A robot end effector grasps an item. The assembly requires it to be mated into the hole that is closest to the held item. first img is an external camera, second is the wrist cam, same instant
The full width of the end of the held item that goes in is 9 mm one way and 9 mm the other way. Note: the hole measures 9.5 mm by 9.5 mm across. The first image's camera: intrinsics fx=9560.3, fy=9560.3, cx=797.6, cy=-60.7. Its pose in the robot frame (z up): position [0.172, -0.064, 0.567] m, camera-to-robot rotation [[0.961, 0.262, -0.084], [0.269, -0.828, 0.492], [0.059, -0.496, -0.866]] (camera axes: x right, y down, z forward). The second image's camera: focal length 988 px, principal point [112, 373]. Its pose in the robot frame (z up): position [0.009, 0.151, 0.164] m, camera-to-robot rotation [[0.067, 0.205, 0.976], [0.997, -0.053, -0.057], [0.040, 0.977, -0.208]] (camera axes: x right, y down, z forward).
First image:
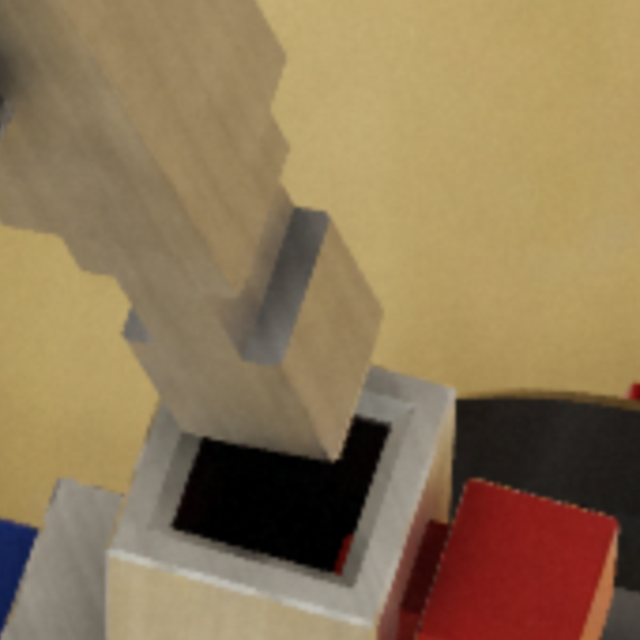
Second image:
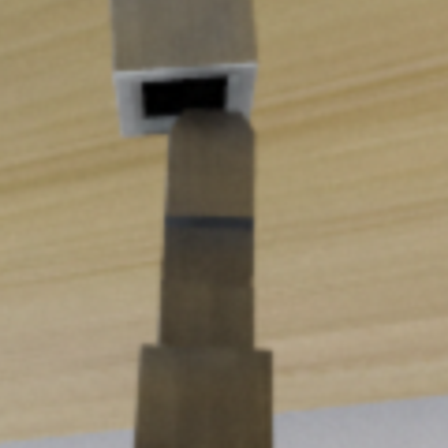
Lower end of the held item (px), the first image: [301, 400]
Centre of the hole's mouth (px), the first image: [281, 467]
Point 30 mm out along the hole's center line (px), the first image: [289, 200]
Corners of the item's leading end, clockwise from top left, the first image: [258, 328], [384, 351], [344, 473], [217, 450]
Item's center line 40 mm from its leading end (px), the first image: [91, 52]
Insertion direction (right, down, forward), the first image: [-0.06, 0.50, 0.87]
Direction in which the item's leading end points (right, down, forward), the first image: [0.21, 0.47, 0.86]
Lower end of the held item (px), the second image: [211, 127]
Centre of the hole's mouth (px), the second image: [185, 104]
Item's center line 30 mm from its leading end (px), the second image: [203, 372]
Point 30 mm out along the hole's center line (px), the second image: [201, 370]
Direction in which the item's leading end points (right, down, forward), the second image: [0.07, -0.89, 0.45]
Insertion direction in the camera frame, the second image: [-0.04, -0.98, 0.21]
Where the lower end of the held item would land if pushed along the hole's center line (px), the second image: [209, 103]
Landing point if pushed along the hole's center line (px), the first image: [300, 425]
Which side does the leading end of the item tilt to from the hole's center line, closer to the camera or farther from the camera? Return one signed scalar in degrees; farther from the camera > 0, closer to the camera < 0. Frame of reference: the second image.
15
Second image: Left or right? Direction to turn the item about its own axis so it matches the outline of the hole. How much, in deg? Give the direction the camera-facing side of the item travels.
Left, 1°
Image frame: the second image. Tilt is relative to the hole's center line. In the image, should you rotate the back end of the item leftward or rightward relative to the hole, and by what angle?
Rightward, 4°
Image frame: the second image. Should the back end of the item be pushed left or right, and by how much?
Right, 4°
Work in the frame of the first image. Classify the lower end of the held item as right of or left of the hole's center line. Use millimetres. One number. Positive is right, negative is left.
0.9
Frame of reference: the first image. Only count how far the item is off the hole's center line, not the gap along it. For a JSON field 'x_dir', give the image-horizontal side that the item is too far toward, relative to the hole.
right
